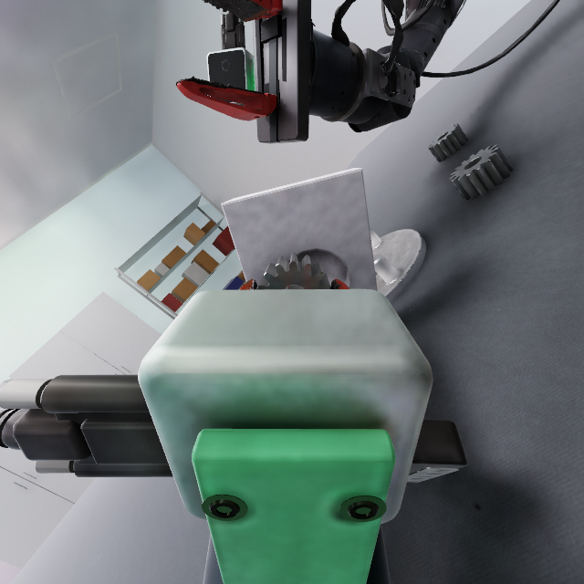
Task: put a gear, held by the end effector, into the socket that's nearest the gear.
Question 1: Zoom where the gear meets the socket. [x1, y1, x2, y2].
[200, 210, 380, 390]
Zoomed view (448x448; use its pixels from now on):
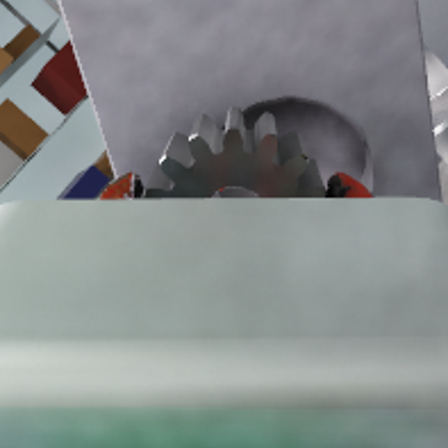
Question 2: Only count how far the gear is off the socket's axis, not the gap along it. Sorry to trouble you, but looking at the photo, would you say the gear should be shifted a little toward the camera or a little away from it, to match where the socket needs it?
away
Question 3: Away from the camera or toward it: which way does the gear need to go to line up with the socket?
away
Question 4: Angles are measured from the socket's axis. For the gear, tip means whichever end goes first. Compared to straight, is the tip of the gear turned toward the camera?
No
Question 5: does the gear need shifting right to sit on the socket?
yes
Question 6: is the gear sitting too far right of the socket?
no
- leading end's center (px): (236, 188)
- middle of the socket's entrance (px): (288, 179)
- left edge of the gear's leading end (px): (154, 188)
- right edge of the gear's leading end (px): (319, 187)
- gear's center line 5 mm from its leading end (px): (236, 193)
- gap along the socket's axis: 8.6 mm
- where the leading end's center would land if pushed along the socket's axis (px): (237, 175)
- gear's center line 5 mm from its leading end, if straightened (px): (235, 195)
